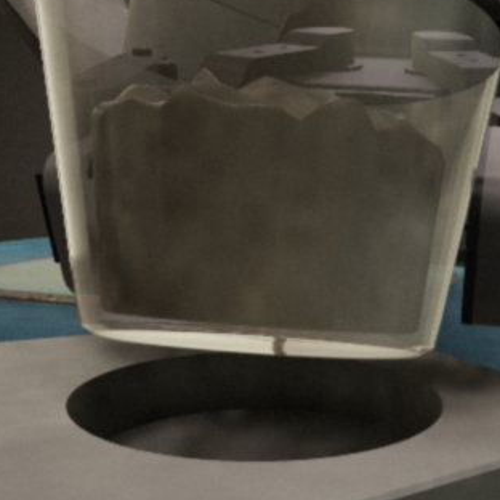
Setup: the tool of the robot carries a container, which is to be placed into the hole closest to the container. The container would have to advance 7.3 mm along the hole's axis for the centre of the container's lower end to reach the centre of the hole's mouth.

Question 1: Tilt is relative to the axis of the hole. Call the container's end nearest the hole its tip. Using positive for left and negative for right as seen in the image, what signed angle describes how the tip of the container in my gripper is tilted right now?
3°
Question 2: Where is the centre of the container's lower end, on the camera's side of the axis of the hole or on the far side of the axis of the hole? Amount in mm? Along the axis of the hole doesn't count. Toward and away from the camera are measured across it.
0.1 mm to the far side
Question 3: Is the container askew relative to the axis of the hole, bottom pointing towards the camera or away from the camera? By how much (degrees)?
10 degrees towards
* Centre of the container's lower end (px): (264, 343)
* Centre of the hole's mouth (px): (263, 394)
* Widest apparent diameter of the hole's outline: 377 px
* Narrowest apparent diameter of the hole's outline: 110 px
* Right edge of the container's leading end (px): (430, 354)
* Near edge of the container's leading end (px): (266, 356)
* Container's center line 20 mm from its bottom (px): (272, 197)
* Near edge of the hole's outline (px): (262, 461)
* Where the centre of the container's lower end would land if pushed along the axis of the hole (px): (263, 393)
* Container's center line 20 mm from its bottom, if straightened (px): (265, 195)
